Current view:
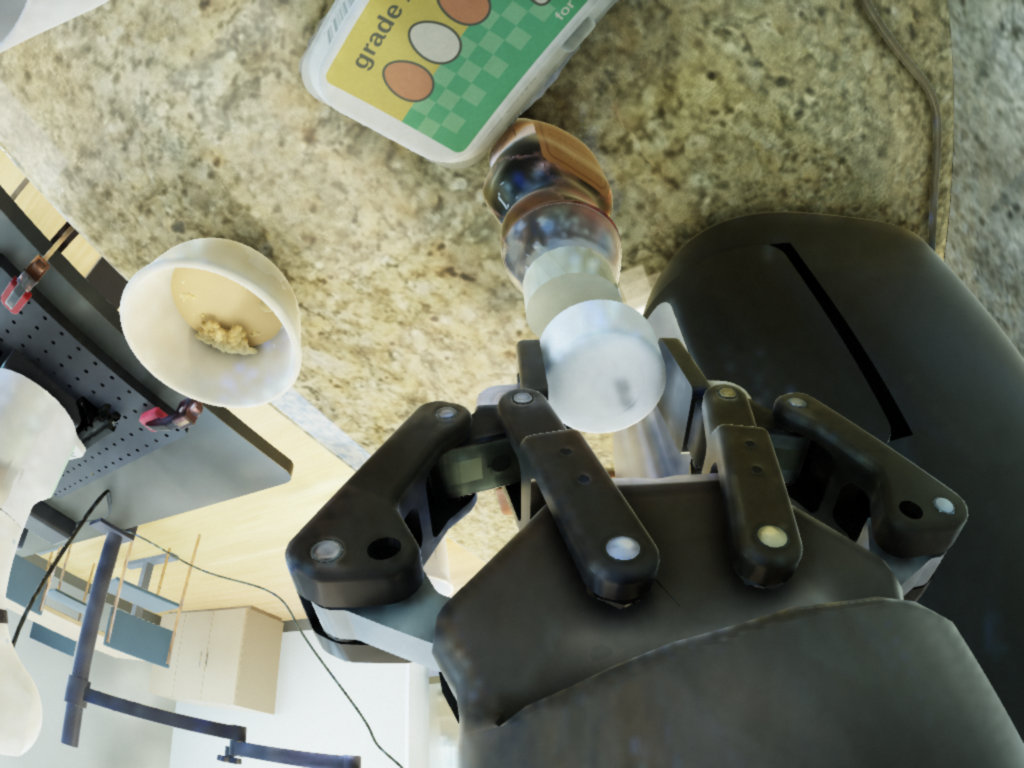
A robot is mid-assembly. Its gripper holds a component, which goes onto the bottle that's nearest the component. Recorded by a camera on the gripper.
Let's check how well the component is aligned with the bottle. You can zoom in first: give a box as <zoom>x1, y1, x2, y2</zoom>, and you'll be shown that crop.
<zoom>500, 240, 690, 430</zoom>
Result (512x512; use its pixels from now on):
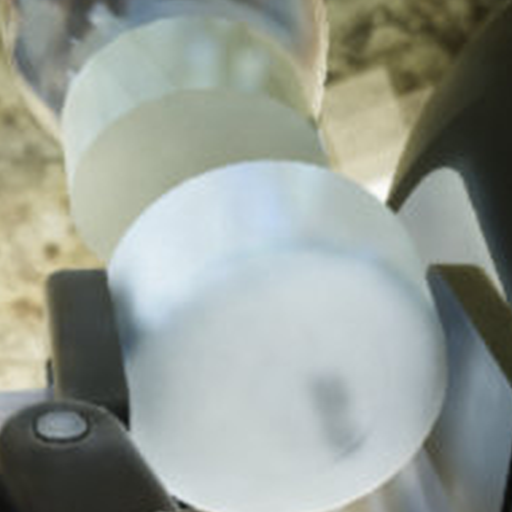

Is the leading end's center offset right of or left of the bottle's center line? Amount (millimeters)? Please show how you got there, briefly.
Leading end at (262, 308), bottle at (200, 193)
Gap along the axis ≈ 19.9 mm
Pushed straight on, it lands at (238, 203)
Its miss has a component of 34.6 px right
Scale that way ≈ 7.42 px/mm
Offset = 34.6 / 7.42 = 4.7 mm
So: 4.7 mm right

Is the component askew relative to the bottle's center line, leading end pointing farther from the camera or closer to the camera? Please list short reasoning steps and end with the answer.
If it were straight, the component would be seen about 47° from end-on
It's seen about 32° from end-on
Its back end leans 47 - 32 = 15° closer to the camera, so its leading end points farther from the camera
So: Farther

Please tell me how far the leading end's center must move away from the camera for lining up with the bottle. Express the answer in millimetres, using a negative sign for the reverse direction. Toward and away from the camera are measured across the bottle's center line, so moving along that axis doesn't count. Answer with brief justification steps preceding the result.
Leading end at (262, 308), bottle at (200, 193)
Gap along the axis ≈ 19.9 mm
Pushed straight on, it lands at (238, 203)
Its miss has a component of 18.1 px farther from the camera
Scale that way ≈ 5.53 px/mm
Offset = 18.1 / 5.53 = 3.3 mm
So: -3.3
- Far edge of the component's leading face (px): (289, 436)
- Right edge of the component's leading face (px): (420, 273)
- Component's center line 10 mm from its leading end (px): (273, 350)
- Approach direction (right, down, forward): [-0.05, -0.75, 0.66]
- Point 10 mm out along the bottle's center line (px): (211, 244)
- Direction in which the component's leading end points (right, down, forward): [0.01, -0.55, 0.83]
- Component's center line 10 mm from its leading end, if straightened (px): (275, 367)
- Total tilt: 15°
